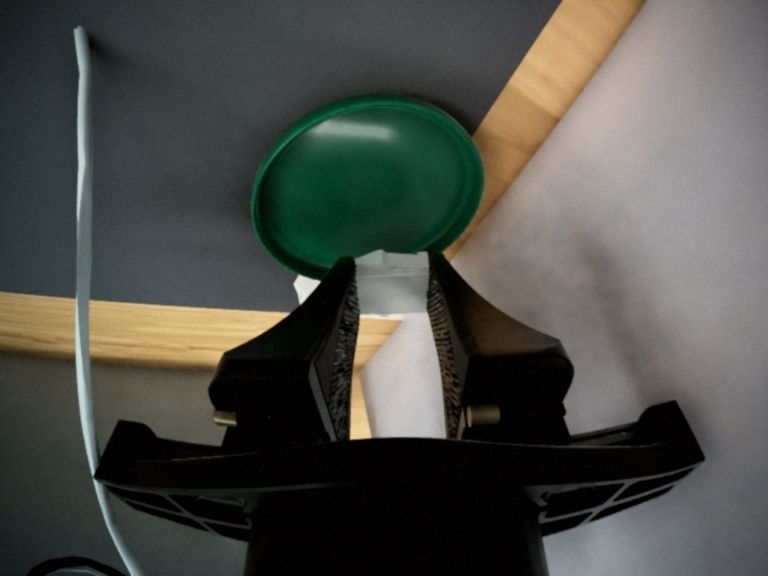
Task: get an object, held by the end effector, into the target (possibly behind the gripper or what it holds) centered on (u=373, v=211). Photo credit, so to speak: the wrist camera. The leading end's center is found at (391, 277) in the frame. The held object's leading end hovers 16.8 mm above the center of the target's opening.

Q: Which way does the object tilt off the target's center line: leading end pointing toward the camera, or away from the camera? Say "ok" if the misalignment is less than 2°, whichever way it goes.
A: away

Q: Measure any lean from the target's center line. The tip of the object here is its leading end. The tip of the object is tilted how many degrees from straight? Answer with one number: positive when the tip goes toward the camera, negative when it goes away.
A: -8°
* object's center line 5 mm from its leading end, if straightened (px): (394, 287)
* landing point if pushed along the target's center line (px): (381, 244)

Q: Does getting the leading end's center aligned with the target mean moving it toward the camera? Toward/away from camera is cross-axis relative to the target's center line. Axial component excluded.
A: yes

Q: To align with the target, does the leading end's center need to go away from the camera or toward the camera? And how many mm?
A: toward, 19.1 mm
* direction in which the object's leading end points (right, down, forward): [-0.01, -0.76, 0.64]
